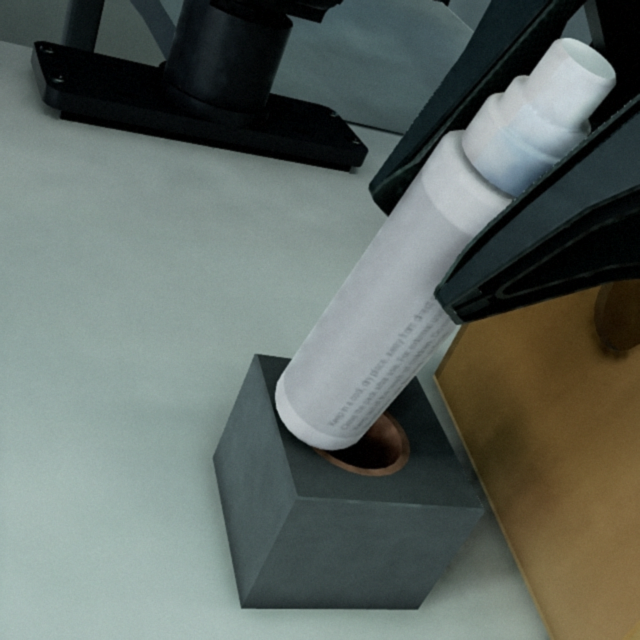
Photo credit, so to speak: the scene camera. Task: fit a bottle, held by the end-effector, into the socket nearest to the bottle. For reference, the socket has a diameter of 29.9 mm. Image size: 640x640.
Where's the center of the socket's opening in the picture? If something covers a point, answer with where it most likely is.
[353, 429]
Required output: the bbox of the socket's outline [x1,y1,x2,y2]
[303, 393, 402, 469]
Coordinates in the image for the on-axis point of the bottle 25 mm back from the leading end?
[359, 356]
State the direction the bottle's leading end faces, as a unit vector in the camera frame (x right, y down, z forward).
[-0.42, 0.62, 0.67]
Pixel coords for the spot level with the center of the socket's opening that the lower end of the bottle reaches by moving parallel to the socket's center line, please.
[311, 423]
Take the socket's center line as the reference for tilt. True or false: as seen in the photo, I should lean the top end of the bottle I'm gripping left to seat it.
True
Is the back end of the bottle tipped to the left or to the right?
right
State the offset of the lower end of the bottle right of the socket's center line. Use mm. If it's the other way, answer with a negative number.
-11
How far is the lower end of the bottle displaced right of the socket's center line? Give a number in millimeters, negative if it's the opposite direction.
-11
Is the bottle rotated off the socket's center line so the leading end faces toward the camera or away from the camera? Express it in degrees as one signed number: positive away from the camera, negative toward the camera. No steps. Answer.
11
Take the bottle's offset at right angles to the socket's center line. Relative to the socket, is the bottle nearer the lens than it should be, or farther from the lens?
Nearer
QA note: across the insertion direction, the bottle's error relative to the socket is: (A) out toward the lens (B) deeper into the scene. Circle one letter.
A
